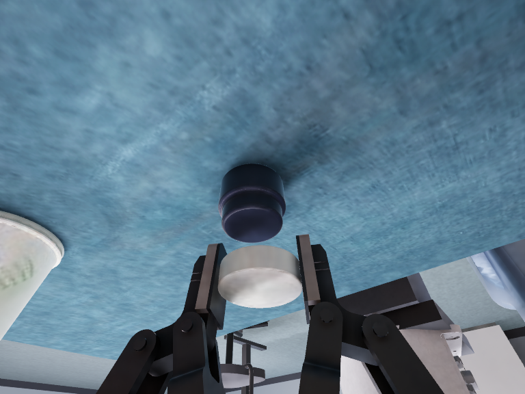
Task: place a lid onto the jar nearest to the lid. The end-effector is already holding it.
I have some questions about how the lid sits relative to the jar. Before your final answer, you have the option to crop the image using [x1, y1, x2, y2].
[210, 160, 330, 280]
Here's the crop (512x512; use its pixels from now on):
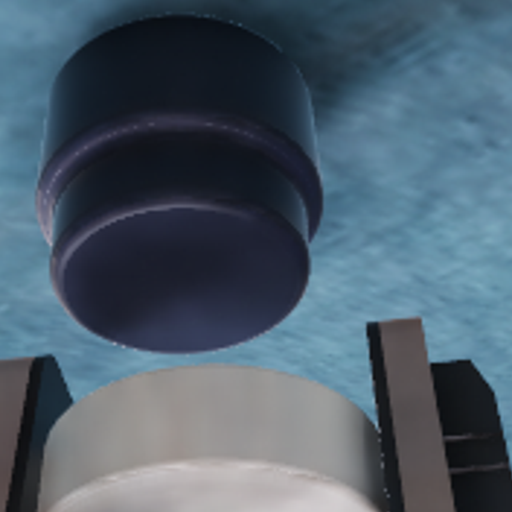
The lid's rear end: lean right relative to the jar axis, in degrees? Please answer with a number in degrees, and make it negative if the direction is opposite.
-1
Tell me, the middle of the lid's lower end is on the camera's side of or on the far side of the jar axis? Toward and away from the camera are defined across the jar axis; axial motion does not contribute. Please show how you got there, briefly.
Leading end at [214, 459], jar at [180, 285]
Gap along the axis ≈ 23.7 mm
Pushed straight on, it lands at [209, 297]
Its miss has a component of 12.3 px away from the camera
Scale that way ≈ 4.63 px/mm
Offset = 12.3 / 4.63 = 2.7 mm
=> Far side
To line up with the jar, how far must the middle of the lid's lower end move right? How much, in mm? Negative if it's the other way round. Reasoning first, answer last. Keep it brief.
Leading end at [214, 459], jar at [180, 285]
Gap along the axis ≈ 23.7 mm
Pushed straight on, it lands at [209, 297]
Its miss has a component of 28.9 px right
Scale that way ≈ 7.58 px/mm
Offset = 28.9 / 7.58 = 3.8 mm
=> -3.8
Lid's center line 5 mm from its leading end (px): [214, 498]
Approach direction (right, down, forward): [-0.03, -0.72, 0.69]
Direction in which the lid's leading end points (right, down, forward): [-0.01, -0.71, 0.71]
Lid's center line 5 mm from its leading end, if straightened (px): [215, 498]
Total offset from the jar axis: 4.7 mm
